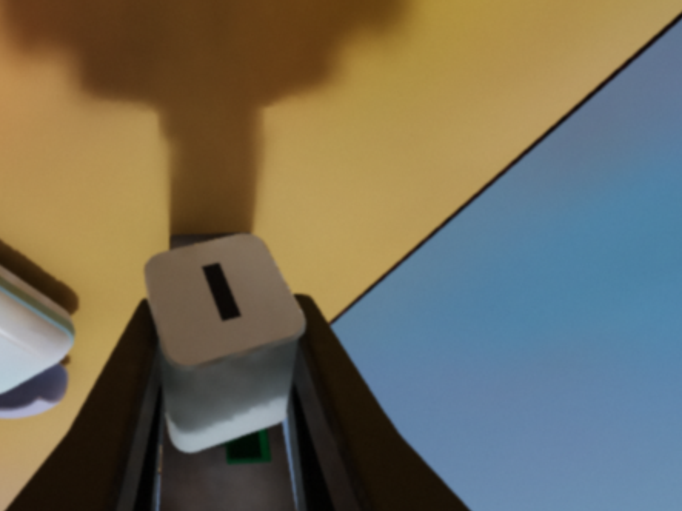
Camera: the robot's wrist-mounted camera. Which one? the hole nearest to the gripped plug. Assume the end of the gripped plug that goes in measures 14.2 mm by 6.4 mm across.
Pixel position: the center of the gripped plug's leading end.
(216, 414)
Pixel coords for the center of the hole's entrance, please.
(244, 417)
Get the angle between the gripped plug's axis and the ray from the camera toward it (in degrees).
26
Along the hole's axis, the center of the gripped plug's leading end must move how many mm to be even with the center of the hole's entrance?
1.0 mm
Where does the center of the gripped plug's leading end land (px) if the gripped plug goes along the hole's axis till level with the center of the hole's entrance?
(216, 416)
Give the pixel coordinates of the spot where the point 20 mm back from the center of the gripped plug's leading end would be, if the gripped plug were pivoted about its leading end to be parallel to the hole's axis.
(217, 363)
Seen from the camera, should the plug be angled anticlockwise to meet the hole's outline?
No
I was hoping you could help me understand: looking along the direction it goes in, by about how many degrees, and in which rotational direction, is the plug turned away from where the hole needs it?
14° counterclockwise
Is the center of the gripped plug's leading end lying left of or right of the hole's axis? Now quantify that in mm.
6.6 mm left
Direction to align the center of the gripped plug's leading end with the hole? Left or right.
Right
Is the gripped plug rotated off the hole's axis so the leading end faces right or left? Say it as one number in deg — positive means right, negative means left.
0
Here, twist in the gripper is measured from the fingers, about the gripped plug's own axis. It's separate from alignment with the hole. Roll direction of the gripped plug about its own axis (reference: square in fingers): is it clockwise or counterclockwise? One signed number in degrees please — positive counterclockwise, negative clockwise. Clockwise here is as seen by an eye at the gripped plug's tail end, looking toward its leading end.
17
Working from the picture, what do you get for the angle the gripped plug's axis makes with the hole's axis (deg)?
1
